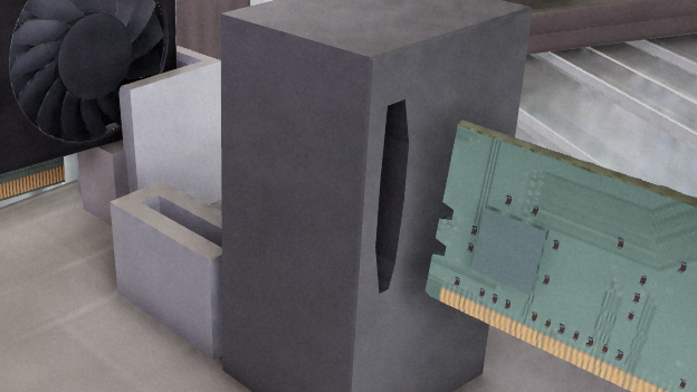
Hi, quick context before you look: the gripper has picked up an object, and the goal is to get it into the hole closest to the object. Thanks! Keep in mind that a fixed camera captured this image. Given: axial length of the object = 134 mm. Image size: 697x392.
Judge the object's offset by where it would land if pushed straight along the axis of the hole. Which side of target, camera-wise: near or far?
Far.

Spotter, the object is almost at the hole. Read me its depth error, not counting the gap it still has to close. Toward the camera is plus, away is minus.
-2.5 mm

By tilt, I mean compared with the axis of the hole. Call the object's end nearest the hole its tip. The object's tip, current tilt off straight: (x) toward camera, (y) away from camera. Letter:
x

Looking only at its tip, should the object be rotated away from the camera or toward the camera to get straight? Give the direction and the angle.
Away from the camera, 11°

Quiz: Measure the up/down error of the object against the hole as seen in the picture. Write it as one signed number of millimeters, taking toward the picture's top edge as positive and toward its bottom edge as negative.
+1.5 mm

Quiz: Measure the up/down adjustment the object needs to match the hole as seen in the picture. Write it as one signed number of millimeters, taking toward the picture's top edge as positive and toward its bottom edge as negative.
-1.5 mm

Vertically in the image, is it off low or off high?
High
